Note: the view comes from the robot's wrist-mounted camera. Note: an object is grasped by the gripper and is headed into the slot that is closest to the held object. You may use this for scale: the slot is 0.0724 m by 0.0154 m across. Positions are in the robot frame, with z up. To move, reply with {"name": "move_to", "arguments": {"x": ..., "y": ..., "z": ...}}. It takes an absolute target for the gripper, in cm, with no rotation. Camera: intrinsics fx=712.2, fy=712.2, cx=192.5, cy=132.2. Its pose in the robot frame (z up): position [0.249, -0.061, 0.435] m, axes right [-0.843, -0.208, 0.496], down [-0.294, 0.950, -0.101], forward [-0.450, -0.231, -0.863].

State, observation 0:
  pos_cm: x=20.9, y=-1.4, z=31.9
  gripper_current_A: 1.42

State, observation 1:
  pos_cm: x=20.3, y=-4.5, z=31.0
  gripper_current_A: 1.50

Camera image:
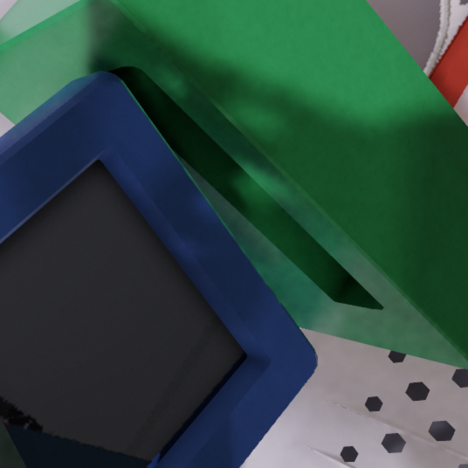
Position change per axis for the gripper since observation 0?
x=-0.6, y=-3.1, z=-0.9
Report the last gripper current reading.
1.50 A
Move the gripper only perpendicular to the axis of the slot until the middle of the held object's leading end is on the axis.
{"name": "move_to", "arguments": {"x": 20.0, "y": -4.4, "z": 31.3}}
